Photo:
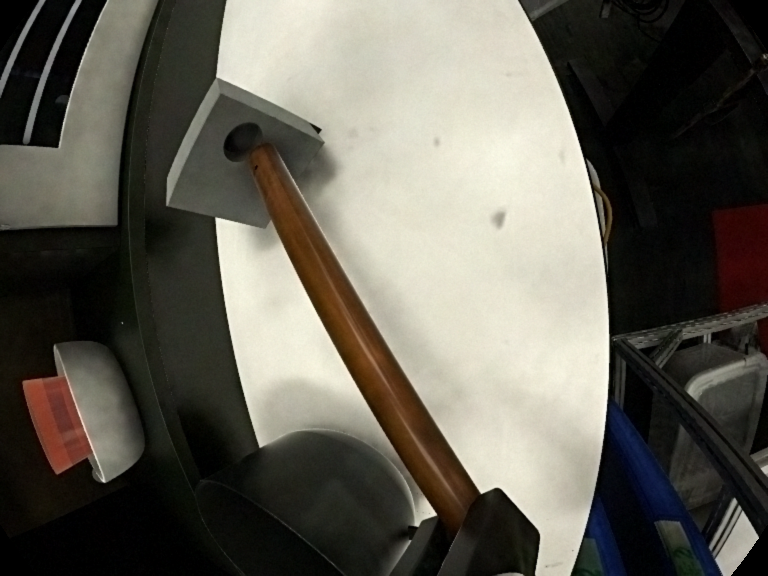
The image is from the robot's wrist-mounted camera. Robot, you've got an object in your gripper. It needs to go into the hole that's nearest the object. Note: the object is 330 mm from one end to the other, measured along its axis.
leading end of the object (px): [260, 155]
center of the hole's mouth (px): [242, 142]
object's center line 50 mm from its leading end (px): [292, 217]
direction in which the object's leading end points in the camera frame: [-0.50, -0.75, 0.44]
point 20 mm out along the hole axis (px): [250, 162]
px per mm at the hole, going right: 2.2
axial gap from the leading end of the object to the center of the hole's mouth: 1.4 mm
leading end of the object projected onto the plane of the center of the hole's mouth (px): [260, 154]
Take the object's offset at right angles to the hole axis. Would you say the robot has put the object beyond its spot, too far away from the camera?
Yes
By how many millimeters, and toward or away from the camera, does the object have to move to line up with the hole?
10.0 mm toward the camera.
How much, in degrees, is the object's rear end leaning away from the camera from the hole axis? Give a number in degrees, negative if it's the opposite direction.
0
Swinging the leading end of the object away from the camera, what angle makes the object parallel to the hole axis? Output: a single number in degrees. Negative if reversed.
0
